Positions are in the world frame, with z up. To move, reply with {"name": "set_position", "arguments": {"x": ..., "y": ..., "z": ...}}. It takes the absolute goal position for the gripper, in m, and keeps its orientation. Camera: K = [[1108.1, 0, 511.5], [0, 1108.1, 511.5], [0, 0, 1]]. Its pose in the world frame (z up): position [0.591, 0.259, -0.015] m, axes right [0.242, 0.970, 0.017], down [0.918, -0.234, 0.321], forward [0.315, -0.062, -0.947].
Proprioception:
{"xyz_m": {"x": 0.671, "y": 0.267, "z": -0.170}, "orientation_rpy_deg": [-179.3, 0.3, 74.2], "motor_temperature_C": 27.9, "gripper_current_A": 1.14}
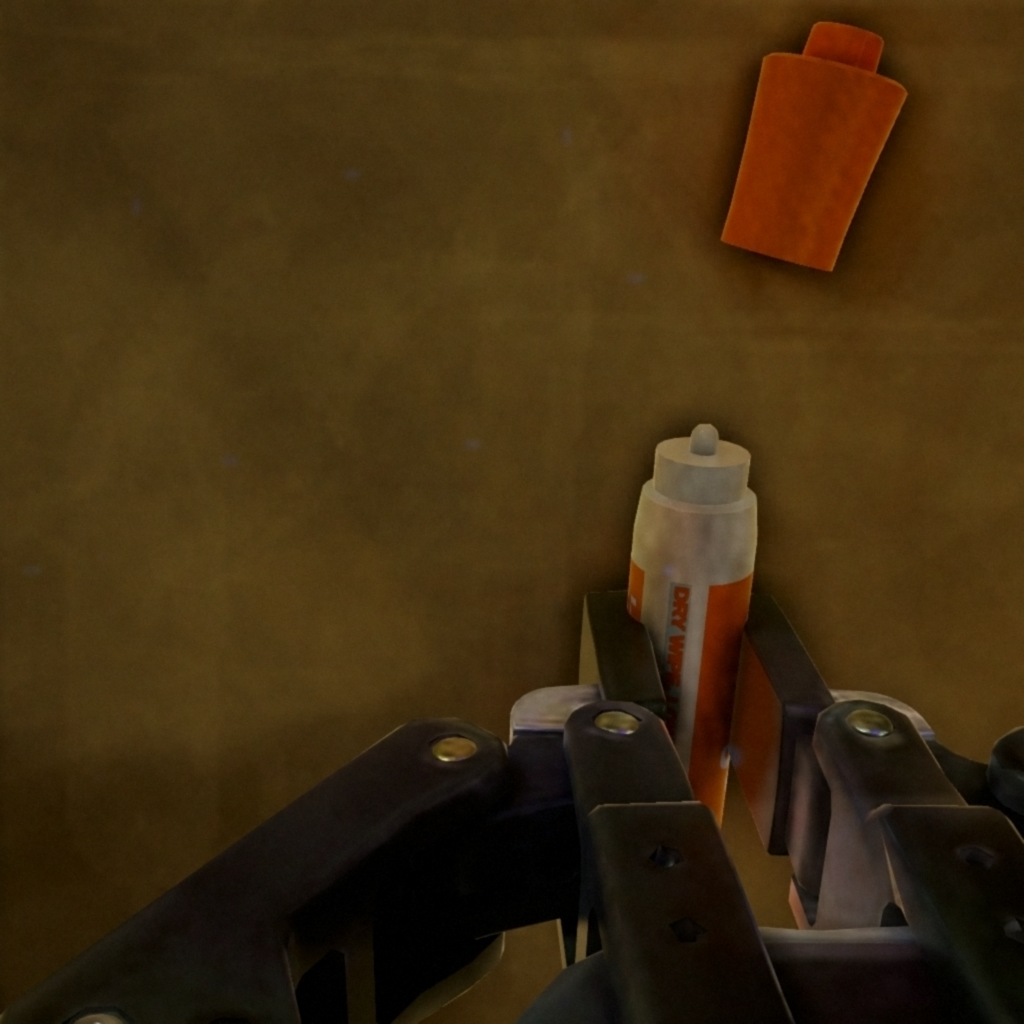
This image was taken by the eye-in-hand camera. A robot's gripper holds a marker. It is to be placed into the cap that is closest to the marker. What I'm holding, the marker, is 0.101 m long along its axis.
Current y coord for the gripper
0.267 m
